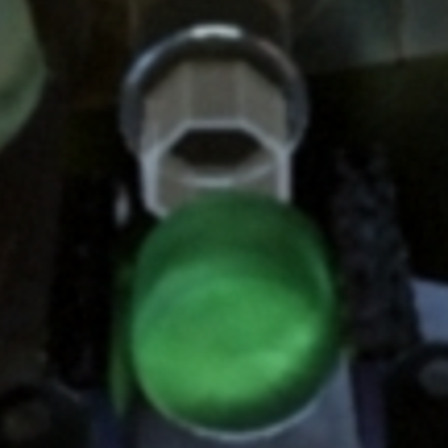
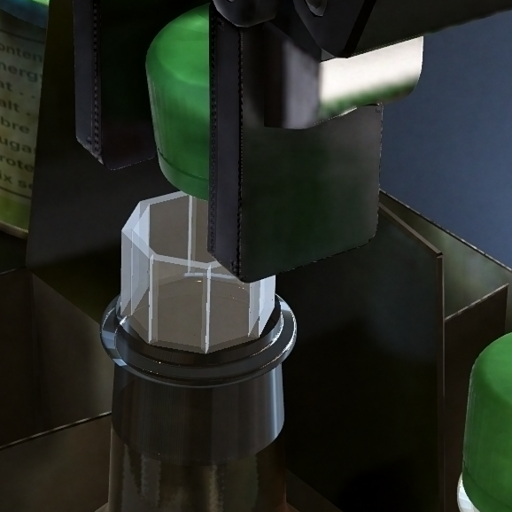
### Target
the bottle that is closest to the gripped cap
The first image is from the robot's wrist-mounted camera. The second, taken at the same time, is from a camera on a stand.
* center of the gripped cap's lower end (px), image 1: (234, 277)
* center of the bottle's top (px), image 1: (216, 179)
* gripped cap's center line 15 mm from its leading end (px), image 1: (238, 347)
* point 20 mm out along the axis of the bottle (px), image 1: (222, 284)
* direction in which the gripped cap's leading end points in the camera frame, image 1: [-0.07, -0.32, 0.94]
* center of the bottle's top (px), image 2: (200, 227)
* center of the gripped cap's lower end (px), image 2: (255, 149)
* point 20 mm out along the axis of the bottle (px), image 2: (202, 94)
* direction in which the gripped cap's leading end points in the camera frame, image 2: [0.07, 0.80, 0.59]
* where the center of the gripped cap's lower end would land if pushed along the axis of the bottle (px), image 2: (253, 205)
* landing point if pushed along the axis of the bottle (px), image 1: (231, 233)
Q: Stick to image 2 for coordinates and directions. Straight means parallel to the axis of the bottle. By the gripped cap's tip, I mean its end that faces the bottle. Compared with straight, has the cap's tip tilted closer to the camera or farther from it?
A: Farther from the camera.
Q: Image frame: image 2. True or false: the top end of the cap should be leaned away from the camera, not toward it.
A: True
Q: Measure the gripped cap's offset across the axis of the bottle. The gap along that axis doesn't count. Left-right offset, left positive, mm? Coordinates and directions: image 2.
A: -7 mm
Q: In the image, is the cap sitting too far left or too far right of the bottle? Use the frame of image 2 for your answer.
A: Right
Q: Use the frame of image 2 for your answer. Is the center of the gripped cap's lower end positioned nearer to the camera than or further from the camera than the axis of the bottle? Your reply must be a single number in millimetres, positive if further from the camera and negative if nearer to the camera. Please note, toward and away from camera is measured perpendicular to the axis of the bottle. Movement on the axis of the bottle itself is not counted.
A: 6
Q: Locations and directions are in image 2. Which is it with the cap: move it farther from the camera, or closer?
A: Move it closer to the camera, 6 mm.
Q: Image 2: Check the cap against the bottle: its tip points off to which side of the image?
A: Right
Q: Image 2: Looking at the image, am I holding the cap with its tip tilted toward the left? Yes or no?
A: No
